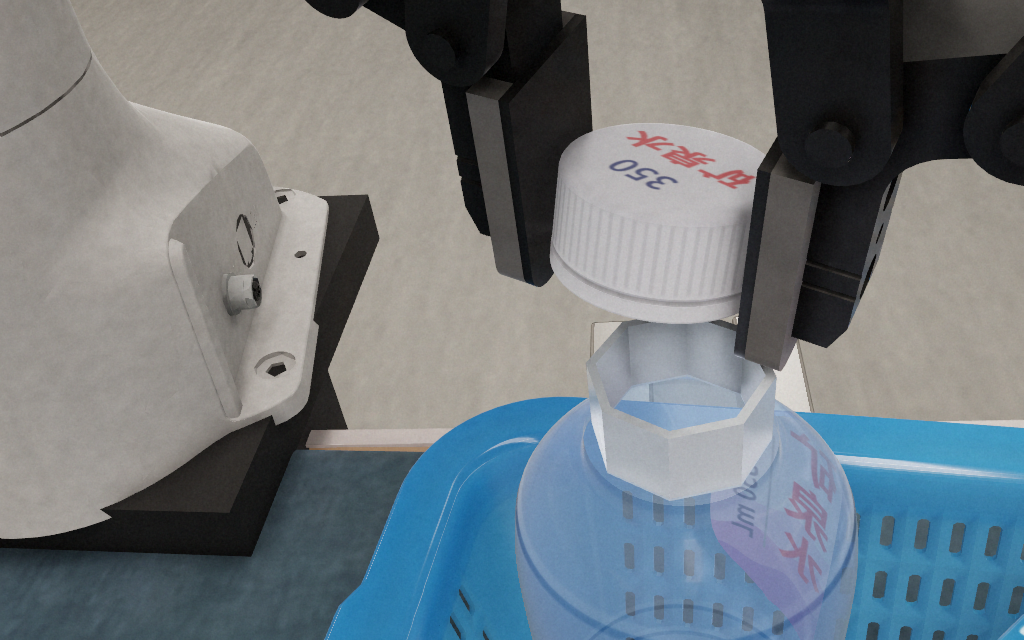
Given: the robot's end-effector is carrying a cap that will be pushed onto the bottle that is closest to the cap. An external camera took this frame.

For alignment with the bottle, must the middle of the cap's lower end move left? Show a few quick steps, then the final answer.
Bottom at (657, 265), bottle at (678, 369)
Gap along the axis ≈ 8.3 mm
Pushed straight on, it lands at (658, 306)
Its miss has a component of 17.8 px left
Scale that way ≈ 6.64 px/mm
Offset = 17.8 / 6.64 = 2.7 mm
Final answer: no
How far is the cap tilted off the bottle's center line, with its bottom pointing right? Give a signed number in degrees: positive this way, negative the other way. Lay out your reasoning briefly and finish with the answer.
Bottom at (657, 265)
10 mm back along its center line: (665, 206)
If it were straight, that would be at (655, 210)
The difference has a component of 10.8 px right
At about 6.9 px/mm, that's 10.8 / 6.9 = 1.6 mm
Its top leans asin(1.6 / 10) = 9° that way, so its bottom points left
Final answer: -9
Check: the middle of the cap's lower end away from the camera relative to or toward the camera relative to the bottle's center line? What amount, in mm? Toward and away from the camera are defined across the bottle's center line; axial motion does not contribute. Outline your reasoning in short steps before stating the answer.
Bottom at (657, 265), bottle at (678, 369)
Gap along the axis ≈ 8.3 mm
Pushed straight on, it lands at (658, 306)
Its miss has a component of 62.6 px away from the camera
Scale that way ≈ 4.36 px/mm
Offset = 62.6 / 4.36 = 14.4 mm
Final answer: 14.4 mm away
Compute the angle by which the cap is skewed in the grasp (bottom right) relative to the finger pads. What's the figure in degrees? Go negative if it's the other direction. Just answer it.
0
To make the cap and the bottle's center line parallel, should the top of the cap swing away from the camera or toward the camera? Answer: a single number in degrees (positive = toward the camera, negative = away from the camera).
8
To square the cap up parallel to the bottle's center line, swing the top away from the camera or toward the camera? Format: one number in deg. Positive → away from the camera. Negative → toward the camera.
-8
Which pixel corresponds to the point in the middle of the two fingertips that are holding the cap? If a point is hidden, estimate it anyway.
(659, 254)
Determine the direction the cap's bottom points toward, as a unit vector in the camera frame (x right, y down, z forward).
[-0.05, 0.83, 0.55]
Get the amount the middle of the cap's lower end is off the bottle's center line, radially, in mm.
14.6
